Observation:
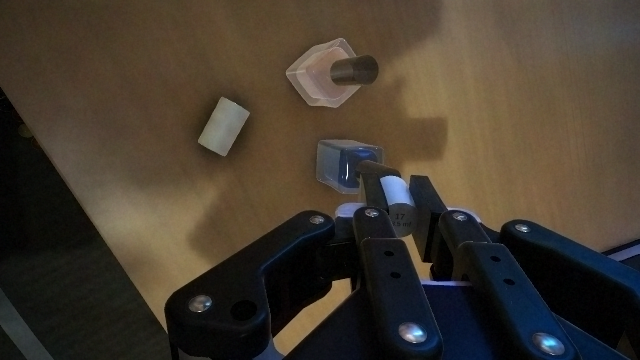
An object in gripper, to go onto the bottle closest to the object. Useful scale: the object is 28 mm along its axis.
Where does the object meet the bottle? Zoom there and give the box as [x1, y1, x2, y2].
[330, 110, 480, 260]
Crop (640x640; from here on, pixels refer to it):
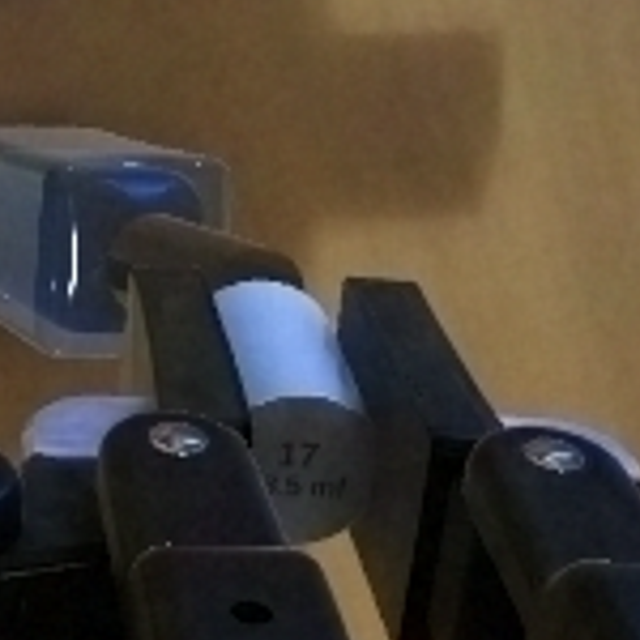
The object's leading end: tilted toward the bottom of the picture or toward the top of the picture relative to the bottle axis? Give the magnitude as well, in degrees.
up, 19 deg
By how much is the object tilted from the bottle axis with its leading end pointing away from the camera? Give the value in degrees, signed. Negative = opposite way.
18
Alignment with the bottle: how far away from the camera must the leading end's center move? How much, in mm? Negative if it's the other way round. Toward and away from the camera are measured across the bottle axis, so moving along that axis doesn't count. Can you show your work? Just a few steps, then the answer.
Leading end at (255, 352), bottle at (257, 303)
Gap along the axis ≈ 7.0 mm
Pushed straight on, it lands at (221, 337)
Its miss has a component of 19.8 px nearer to the camera
Scale that way ≈ 7.28 px/mm
Offset = 19.8 / 7.28 = 2.7 mm
=> 2.7
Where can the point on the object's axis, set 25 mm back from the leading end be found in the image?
(292, 460)
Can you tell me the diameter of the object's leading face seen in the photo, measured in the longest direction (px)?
158 px
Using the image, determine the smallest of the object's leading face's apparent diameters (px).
140 px
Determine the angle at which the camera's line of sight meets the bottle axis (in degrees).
35 deg
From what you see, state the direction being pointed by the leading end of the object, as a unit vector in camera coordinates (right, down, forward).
[0.03, -0.39, 0.92]
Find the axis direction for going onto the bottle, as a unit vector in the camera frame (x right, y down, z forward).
[-0.38, -0.21, 0.90]
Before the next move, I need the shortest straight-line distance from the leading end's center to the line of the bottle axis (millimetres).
5.8 mm
